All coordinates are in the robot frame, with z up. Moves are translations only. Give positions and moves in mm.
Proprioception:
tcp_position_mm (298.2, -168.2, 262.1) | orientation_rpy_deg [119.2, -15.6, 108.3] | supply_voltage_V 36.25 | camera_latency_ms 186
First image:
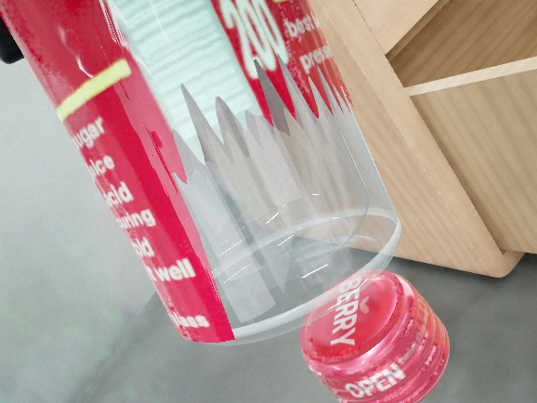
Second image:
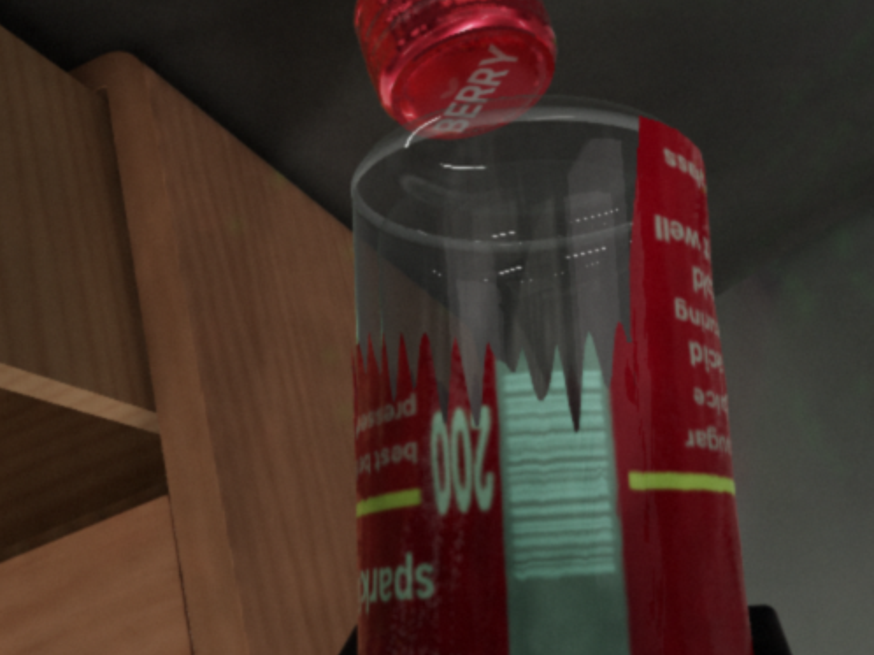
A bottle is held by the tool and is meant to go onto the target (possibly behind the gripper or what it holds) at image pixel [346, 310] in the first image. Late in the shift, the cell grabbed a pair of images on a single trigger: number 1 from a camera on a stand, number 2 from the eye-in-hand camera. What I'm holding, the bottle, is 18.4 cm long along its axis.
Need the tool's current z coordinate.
262.1
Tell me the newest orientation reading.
[119.2, -15.6, 108.3]
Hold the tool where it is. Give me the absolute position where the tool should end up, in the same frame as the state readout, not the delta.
(298.2, -168.2, 262.1)
